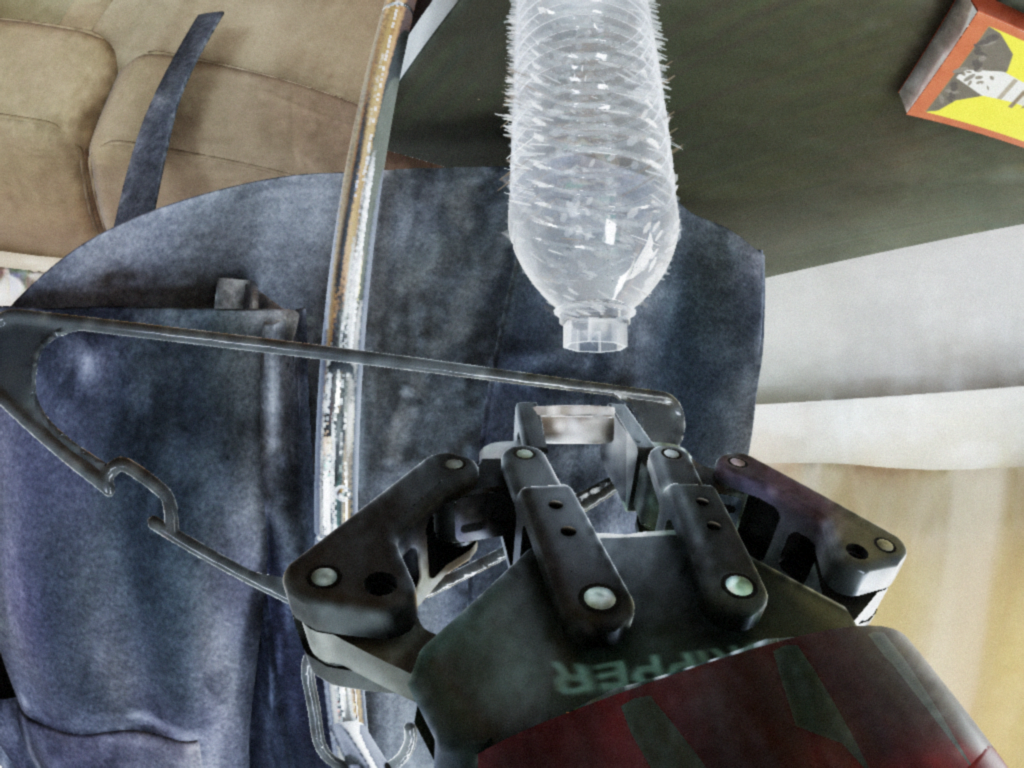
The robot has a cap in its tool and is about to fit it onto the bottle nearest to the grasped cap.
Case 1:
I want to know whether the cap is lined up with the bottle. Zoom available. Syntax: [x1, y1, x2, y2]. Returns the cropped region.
[480, 290, 680, 490]
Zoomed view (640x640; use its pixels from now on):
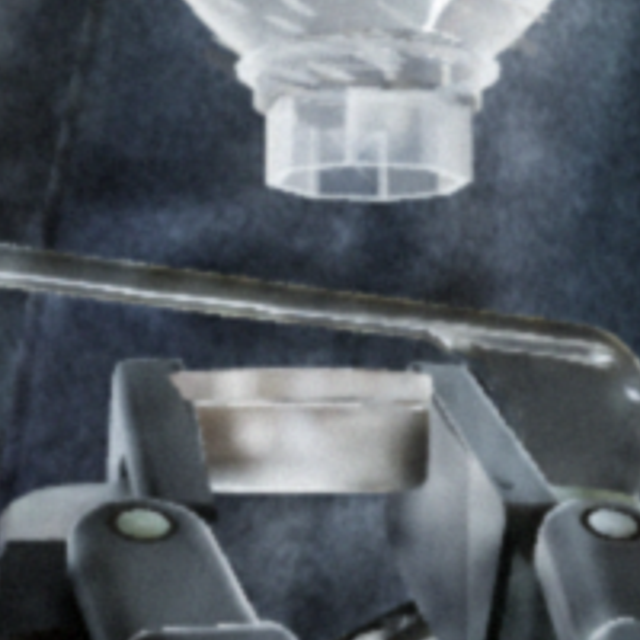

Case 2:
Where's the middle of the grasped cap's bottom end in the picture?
[297, 376]

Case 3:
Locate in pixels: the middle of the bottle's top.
[367, 182]

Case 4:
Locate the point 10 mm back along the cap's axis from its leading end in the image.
[297, 471]

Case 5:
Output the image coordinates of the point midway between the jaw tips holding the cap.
[282, 443]

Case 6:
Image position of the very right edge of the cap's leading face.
[431, 376]

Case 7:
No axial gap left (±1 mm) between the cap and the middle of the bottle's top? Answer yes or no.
no

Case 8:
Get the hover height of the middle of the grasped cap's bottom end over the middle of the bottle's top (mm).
21.9 mm

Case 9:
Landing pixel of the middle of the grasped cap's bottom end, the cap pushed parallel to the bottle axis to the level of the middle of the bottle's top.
[301, 172]

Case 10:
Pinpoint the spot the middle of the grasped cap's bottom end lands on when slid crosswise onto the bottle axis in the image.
[365, 380]

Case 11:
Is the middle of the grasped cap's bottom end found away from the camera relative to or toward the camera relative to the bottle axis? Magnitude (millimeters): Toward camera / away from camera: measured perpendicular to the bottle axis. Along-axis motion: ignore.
toward, 5.3 mm

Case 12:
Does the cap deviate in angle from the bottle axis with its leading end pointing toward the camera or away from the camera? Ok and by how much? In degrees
toward, 0.3°

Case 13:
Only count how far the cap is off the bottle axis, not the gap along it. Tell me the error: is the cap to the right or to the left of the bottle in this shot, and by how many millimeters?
To the left, 7.3 millimeters

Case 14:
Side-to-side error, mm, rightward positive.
-7.3 mm

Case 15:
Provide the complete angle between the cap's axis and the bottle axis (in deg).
1.1°
